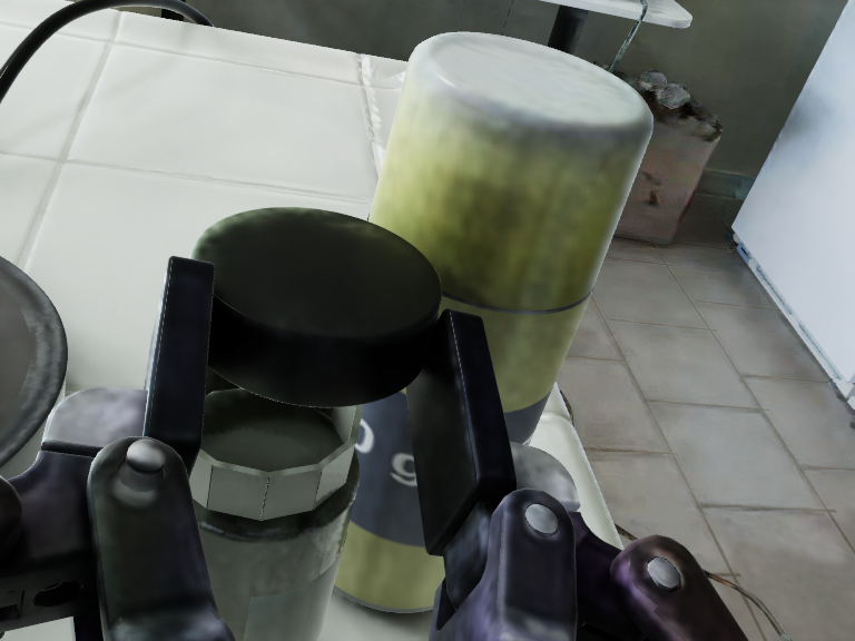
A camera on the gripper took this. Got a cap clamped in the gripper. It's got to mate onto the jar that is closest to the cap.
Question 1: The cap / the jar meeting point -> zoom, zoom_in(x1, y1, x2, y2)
zoom_in(20, 140, 500, 620)
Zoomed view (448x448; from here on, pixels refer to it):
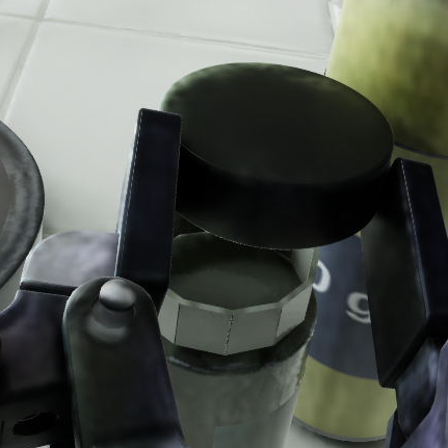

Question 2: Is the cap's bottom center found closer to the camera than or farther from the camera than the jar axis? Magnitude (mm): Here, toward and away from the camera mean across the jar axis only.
Farther, 1.6 mm

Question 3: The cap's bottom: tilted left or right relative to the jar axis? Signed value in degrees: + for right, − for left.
2

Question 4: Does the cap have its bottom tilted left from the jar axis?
No

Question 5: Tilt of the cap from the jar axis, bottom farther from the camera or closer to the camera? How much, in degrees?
Closer, 1 degree
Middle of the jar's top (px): [229, 246]
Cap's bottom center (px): [269, 178]
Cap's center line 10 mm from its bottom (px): [276, 136]
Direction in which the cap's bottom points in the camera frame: [-0.20, 0.81, 0.55]
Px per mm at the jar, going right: 4.9
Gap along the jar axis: 17.6 mm
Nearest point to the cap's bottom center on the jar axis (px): [240, 178]
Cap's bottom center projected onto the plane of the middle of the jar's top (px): [256, 245]
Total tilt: 2 degrees
